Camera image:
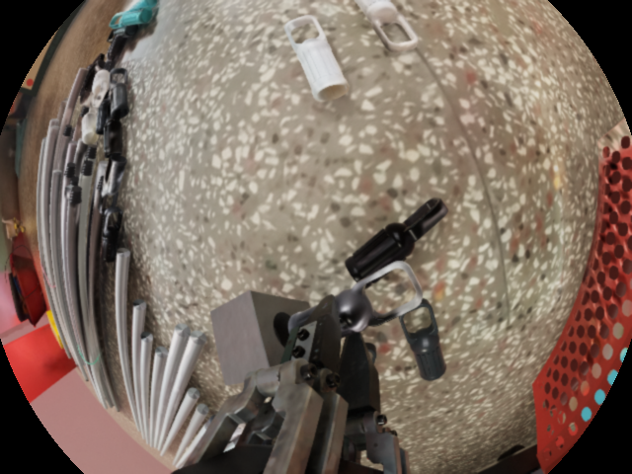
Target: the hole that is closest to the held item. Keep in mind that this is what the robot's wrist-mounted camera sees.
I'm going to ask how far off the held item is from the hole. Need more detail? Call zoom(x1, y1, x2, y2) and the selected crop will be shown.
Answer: zoom(250, 200, 500, 450)
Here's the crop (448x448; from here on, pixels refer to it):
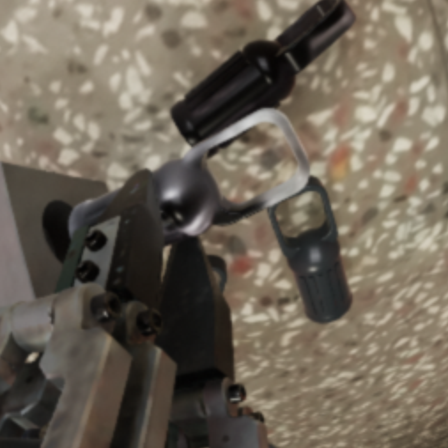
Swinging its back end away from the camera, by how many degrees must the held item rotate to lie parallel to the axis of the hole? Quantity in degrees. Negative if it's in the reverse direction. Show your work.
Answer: If it were straight, the held item would be seen about 60° from end-on
It's seen about 56° from end-on
Its back end leans 60 - 56 = 4° closer to the camera, so its leading end points farther from the camera
Answer: 4
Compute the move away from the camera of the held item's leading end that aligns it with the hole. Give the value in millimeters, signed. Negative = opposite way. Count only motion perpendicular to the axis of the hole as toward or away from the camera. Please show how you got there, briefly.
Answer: Leading end at (92, 237), hole at (67, 234)
Gap along the axis ≈ 8.6 mm
Pushed straight in, it lands at (75, 244)
Its miss has a component of 2.7 px farther from the camera
Scale that way ≈ 1.42 px/mm
Offset = 2.7 / 1.42 = 1.9 mm
Answer: -1.9
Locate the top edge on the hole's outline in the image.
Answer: (53, 199)
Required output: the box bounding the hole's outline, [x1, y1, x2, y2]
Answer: [42, 200, 90, 268]
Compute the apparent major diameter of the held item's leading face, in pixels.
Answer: 72
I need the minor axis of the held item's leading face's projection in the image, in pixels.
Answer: 41
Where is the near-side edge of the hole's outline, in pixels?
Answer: (46, 241)
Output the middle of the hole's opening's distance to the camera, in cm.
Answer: 16.0 cm
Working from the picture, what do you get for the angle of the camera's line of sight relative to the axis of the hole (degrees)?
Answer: 57
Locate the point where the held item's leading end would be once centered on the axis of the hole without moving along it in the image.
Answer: (85, 226)
